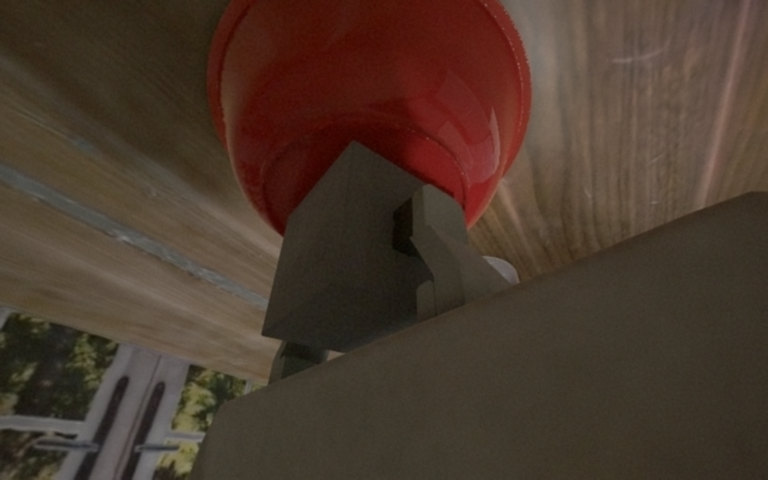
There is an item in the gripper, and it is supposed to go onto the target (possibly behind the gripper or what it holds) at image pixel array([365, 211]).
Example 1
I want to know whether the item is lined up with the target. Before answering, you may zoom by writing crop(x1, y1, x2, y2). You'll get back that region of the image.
crop(220, 90, 600, 470)
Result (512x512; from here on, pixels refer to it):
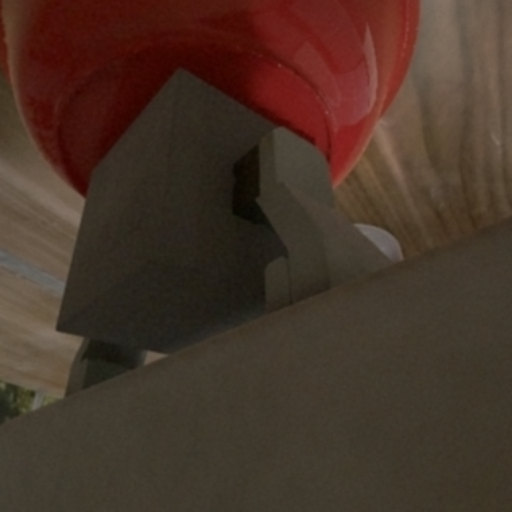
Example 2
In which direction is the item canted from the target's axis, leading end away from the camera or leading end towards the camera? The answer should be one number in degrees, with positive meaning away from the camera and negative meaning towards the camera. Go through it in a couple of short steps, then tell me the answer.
If it were straight, the item would be seen about 47° from end-on
It's seen about 50° from end-on
Its tail end leans 50 - 47 = 3° away from the camera, so its leading end points towards the camera
=> -3
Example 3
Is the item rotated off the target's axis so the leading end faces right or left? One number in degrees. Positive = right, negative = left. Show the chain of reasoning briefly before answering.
Leading end at (204, 162)
50 mm back along its center line: (197, 313)
If it were straight, that would be at (195, 309)
The difference has a component of 2.3 px right
At about 3.98 px/mm, that's 2.3 / 3.98 = 0.6 mm
Its tail end leans asin(0.6 / 50) = 1° that way, so its leading end points left
=> -1
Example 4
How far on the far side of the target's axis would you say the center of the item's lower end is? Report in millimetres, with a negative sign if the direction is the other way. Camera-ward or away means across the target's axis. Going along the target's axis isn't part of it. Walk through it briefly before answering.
Leading end at (204, 162), target at (195, 163)
Gap along the axis ≈ 2.5 mm
Pushed straight on, it lands at (204, 156)
Its miss has a component of 7.0 px towards the camera
Scale that way ≈ 2.12 px/mm
Offset = 7.0 / 2.12 = 3.3 mm
=> -3.3
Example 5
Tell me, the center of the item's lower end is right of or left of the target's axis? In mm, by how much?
right, 2.8 mm
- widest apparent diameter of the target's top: 214 px
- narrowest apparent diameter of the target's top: 149 px
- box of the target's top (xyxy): [88, 74, 302, 223]
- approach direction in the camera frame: [0.02, -0.79, 0.62]
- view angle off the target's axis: 47°
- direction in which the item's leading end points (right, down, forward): [0.01, -0.82, 0.57]
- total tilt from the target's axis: 3°
